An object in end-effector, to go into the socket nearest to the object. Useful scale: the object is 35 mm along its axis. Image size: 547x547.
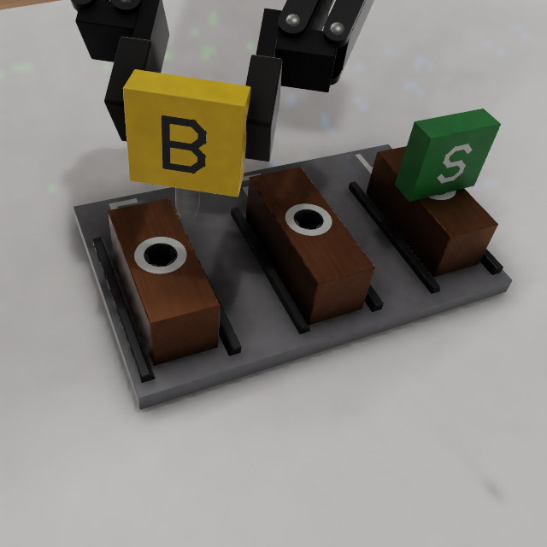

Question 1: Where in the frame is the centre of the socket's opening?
[160, 254]
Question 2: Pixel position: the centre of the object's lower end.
[187, 214]
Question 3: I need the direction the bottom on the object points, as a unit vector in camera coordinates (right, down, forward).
[-0.10, 0.71, 0.69]
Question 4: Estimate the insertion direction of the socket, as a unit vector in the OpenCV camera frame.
[-0.10, 0.68, 0.73]
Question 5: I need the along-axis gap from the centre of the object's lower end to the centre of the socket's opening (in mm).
15.3 mm
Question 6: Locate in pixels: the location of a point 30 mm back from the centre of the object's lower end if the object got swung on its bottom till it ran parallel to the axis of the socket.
[186, 111]
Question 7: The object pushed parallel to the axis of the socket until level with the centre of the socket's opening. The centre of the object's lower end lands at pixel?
[187, 256]
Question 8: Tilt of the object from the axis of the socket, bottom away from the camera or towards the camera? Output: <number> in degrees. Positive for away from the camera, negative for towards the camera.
-3
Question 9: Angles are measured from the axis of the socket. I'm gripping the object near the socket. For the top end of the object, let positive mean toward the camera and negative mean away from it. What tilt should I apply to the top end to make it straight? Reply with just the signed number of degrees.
3
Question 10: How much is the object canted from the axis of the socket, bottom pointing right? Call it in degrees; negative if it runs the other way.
-1
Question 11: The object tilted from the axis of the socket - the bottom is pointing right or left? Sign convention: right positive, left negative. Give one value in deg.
-1
